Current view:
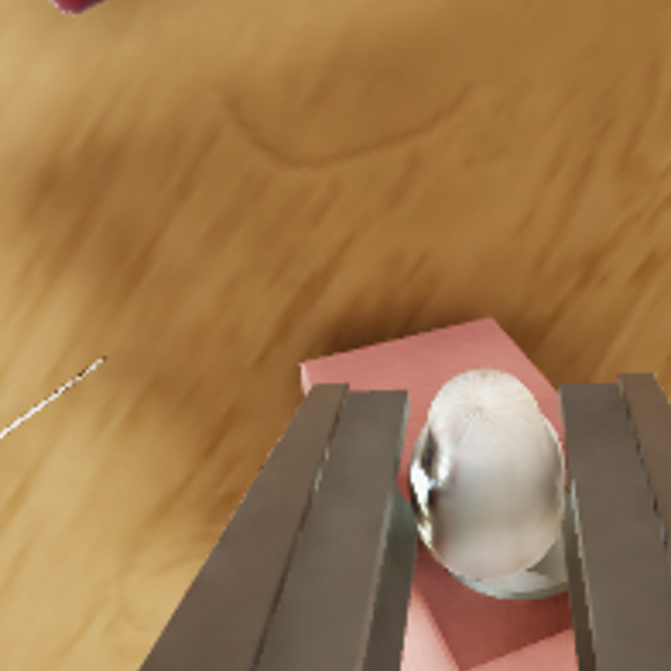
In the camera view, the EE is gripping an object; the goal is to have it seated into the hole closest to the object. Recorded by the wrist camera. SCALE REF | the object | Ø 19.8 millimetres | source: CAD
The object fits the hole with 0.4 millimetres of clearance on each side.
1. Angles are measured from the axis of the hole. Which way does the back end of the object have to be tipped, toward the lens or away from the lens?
Away from the lens
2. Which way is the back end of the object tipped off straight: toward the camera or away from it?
The back end is tipped toward the camera.
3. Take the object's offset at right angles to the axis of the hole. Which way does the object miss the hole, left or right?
left
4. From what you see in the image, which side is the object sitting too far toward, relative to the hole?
The left
